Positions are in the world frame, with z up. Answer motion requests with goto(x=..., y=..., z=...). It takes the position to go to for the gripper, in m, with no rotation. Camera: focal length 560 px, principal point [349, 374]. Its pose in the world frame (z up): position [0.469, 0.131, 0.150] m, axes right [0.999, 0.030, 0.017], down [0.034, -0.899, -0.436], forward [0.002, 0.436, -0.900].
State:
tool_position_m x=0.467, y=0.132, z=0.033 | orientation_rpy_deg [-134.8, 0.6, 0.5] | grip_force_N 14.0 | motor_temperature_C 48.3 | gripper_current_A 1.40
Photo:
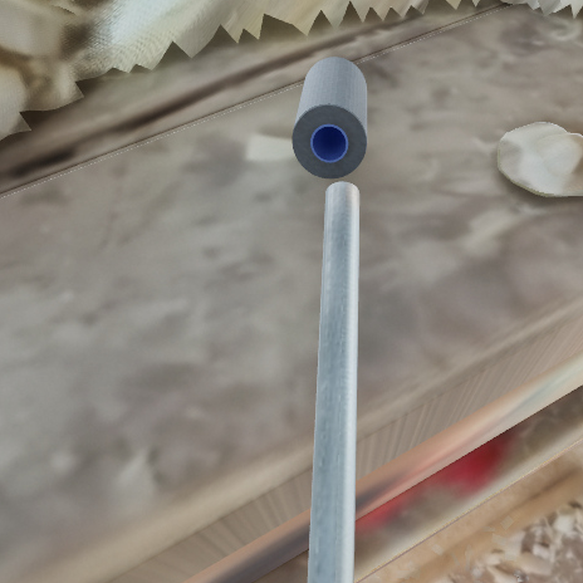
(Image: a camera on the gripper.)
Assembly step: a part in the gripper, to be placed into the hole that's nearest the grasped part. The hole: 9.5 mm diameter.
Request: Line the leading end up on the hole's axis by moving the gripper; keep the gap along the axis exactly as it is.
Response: goto(x=0.462, y=0.132, z=0.033)
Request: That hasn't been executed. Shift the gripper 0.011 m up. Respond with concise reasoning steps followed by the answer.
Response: Now at x=0.467, y=0.132, z=0.033
Move by x=0.000, y=0.000, z=0.011
x: 0.467 + 0.000 = 0.467
y: 0.132 + 0.000 = 0.132
z: 0.033 + 0.011 = 0.044
Answer: goto(x=0.467, y=0.132, z=0.044)
